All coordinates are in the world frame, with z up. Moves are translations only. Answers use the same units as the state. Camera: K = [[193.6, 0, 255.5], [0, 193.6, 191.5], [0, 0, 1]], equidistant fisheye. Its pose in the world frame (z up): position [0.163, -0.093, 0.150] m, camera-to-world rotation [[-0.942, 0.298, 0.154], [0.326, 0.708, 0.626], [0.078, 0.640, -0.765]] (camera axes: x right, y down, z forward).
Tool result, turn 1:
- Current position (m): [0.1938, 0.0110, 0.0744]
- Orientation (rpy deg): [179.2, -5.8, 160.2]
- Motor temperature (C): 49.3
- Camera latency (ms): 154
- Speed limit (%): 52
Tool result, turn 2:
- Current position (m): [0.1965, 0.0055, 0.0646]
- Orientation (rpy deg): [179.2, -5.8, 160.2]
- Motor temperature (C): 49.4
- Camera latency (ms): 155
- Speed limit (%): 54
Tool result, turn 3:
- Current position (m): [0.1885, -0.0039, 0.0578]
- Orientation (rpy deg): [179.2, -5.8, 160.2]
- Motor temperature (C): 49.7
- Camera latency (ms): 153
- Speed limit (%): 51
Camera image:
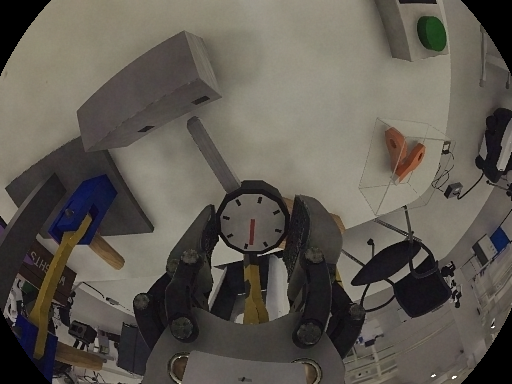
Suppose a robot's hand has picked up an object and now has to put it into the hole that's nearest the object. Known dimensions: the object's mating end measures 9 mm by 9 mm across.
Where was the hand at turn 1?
[0.1938, 0.0110, 0.0744]
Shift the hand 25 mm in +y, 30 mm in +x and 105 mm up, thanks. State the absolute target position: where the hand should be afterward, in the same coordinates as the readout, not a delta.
[0.2185, 0.0211, 0.1628]
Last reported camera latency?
153 ms
